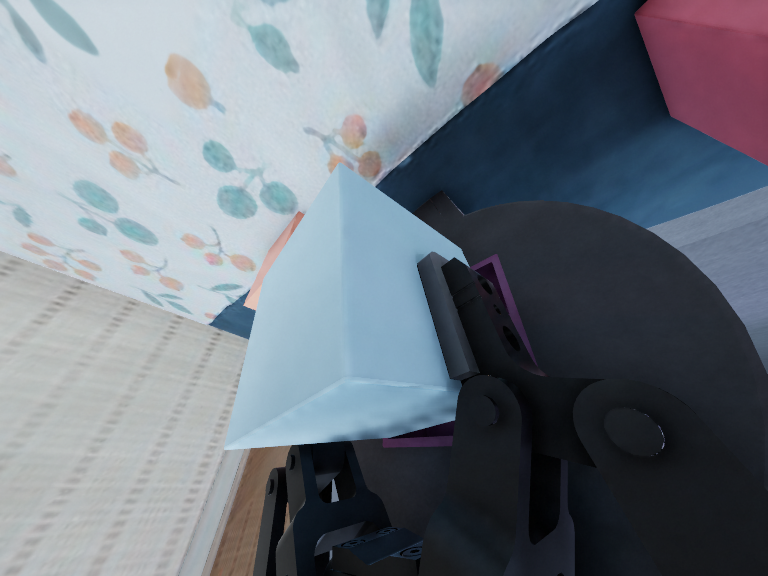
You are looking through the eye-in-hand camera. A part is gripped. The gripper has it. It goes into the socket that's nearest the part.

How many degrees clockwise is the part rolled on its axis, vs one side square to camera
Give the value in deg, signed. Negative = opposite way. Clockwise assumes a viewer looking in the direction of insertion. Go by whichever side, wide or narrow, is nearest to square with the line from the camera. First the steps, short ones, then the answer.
Across its leading end, its midline runs from [412, 285] to [447, 422]
Square to the camera, that would run from [443, 274] to [408, 415]
So it's rolled about 36° counterclockwise
Final answer: -36
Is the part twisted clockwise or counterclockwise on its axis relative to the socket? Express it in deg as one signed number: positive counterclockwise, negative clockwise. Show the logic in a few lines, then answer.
Across its leading end, its midline runs from [412, 285] to [447, 422]
Matched to the socket, that would run from [417, 282] to [439, 423]
So it's rolled about 7° counterclockwise
Final answer: 7
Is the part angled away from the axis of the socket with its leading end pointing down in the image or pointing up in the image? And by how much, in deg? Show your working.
Leading end at [426, 341]
50 mm back along its center line: [338, 316]
If it were straight, that would be at [343, 299]
The difference has a component of 17.2 px down in the image
At about 2.71 px/mm, that's 17.2 / 2.71 = 6.3 mm
Its back end leans asin(6.3 / 50) = 7° that way, so its leading end points up in the image
Final answer: Up, 7 degrees
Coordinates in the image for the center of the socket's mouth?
[440, 349]
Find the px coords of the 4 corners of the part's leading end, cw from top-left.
[375, 313], [462, 248], [534, 399], [390, 437]
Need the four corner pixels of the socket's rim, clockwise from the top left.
[390, 312], [492, 261], [548, 430], [387, 439]
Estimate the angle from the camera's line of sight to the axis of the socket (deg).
40 degrees
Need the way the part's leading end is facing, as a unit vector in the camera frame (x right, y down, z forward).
[0.76, 0.31, 0.57]
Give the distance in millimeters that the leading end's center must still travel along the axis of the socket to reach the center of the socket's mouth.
11.7 mm
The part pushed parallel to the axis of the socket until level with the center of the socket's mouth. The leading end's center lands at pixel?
[441, 348]
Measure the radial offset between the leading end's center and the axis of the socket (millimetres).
0.8 mm
